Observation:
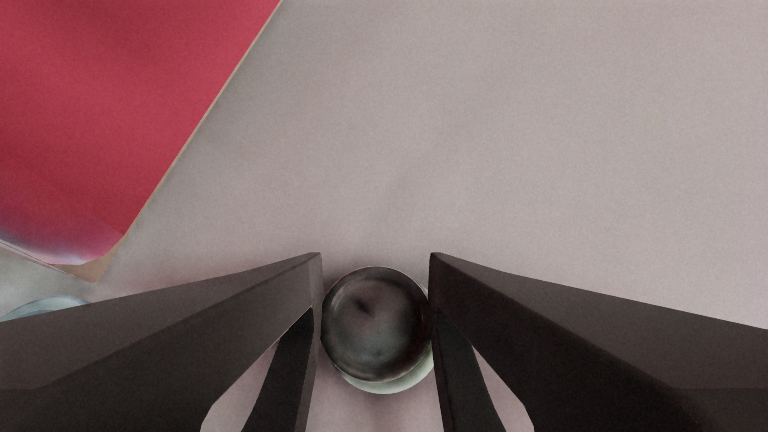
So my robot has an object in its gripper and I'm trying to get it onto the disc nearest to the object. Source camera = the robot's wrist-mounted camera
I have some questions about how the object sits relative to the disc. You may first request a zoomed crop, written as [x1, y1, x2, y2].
[250, 212, 470, 432]
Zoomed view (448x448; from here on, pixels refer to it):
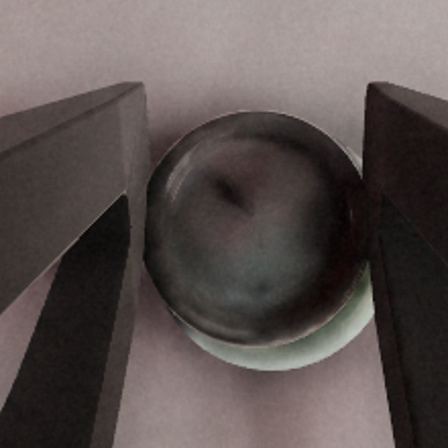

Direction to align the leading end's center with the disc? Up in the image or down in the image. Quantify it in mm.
0 mm

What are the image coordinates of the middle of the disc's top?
(272, 235)

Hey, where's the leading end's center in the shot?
(256, 224)

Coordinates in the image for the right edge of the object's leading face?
(370, 224)

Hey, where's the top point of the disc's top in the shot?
(272, 117)

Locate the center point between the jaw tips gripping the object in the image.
(256, 132)

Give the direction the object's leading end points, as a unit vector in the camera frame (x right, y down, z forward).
[0.00, 0.47, 0.88]

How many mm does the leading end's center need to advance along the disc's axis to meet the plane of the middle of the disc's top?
Can't tell exactly when looking along the axis: roughly 0 to 12 mm. A look from the side would settle it.

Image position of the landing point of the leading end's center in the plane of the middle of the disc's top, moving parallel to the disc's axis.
(256, 230)
